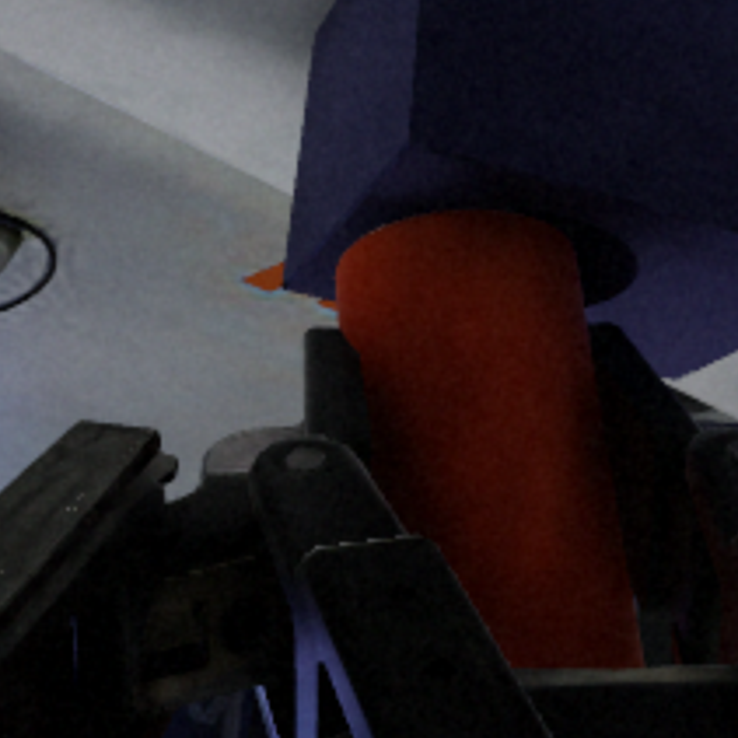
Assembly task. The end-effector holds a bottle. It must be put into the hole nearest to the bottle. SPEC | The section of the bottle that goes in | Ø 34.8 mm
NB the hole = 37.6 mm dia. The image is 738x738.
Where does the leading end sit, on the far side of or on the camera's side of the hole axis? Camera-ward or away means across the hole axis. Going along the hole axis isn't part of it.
Camera's side
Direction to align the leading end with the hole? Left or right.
Right
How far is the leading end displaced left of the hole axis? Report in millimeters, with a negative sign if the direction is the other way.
8.2
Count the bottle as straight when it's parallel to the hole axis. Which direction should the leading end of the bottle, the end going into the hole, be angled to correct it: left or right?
right
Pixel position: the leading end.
(453, 261)
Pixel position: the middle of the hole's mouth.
(509, 266)
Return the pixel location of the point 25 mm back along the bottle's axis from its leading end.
(471, 429)
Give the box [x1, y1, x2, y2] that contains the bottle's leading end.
[335, 204, 573, 308]
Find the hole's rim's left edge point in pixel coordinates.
(384, 259)
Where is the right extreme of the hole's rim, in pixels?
(638, 273)
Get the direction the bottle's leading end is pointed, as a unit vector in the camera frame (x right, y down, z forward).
[-0.03, -0.85, 0.53]
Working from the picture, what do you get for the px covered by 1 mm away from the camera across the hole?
2.8
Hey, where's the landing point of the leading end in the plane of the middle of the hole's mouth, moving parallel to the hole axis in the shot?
(454, 245)
